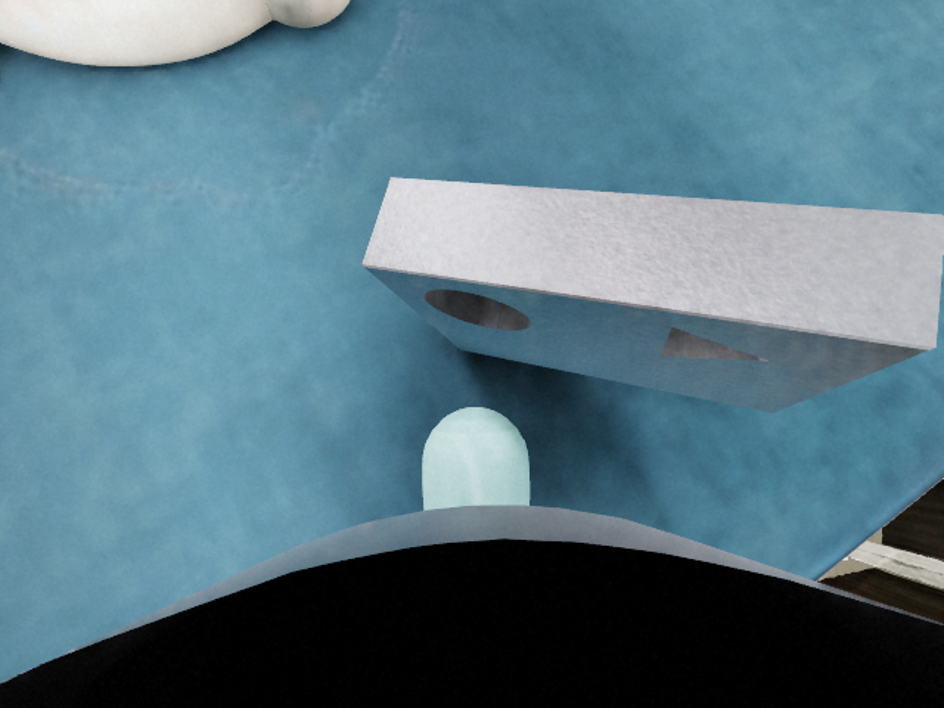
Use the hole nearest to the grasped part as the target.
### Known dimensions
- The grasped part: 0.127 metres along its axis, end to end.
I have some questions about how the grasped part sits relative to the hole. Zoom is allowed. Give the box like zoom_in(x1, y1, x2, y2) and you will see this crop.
zoom_in(350, 160, 700, 510)
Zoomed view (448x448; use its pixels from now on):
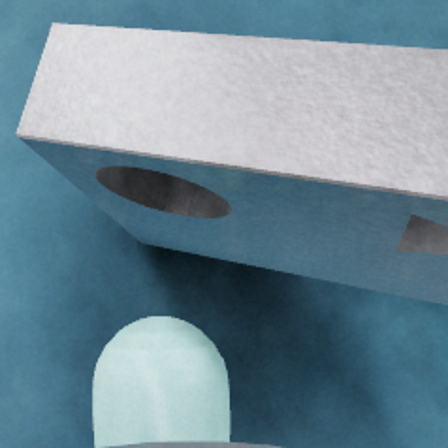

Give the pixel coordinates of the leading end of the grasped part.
(159, 316)

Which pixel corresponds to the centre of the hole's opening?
(162, 194)

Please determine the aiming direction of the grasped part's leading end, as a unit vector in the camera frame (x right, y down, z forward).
[-0.02, -1.00, 0.08]

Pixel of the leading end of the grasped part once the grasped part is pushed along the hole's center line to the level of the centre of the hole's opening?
(188, 203)

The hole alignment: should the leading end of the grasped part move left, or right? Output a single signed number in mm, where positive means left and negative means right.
6.8

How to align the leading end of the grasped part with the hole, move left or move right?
Left

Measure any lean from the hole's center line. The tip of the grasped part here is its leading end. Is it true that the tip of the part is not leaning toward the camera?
No

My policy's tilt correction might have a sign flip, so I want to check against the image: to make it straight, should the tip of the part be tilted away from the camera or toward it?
The tip should be tilted away from the camera.

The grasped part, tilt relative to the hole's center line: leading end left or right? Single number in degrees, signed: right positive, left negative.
-16

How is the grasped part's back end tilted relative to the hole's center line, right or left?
Right
